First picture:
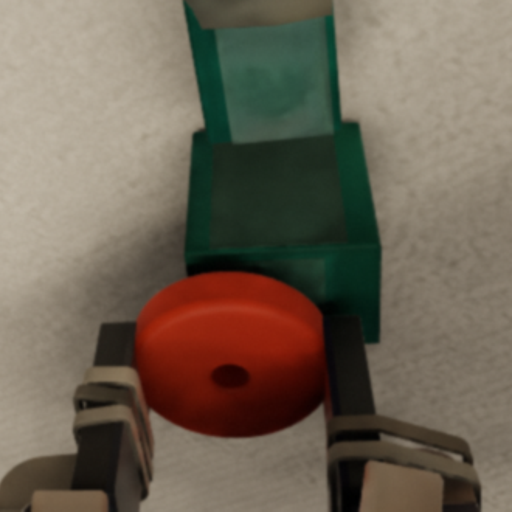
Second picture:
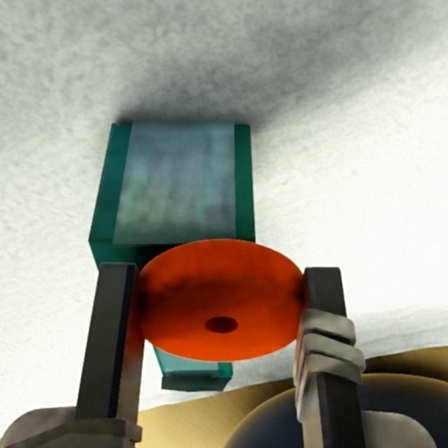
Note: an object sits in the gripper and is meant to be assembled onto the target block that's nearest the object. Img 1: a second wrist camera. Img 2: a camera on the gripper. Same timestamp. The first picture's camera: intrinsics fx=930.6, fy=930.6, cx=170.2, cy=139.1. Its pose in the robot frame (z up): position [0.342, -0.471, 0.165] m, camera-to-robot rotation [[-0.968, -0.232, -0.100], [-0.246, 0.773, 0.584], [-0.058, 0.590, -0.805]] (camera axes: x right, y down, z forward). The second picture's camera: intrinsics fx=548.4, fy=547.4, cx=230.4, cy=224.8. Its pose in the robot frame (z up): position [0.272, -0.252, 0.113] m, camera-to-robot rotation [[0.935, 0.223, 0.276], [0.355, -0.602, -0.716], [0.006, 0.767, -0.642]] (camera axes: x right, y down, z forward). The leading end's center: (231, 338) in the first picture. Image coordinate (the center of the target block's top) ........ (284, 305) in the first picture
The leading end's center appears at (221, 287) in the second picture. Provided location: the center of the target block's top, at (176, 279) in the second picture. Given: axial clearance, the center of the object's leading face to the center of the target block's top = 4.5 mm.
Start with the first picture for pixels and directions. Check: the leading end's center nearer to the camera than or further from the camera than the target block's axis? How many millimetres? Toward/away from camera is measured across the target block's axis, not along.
3.8 mm further
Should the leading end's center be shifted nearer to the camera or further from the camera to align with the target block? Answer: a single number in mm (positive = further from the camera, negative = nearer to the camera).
-3.8
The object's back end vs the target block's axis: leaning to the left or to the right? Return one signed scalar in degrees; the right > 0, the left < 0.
-1
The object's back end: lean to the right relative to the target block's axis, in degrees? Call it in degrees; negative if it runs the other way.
-1
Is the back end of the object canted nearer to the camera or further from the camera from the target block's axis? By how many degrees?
0 deg
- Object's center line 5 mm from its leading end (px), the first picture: (230, 359)
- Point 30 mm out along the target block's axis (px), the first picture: (292, 443)
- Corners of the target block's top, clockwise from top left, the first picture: (184, 258), (380, 248), (378, 350), (198, 356)
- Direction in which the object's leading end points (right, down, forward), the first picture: [0.07, -0.58, 0.81]
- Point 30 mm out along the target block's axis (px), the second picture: (167, 410)
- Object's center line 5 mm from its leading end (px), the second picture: (221, 307)
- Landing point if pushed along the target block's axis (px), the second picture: (221, 270)
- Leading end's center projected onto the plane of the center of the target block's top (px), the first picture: (231, 320)
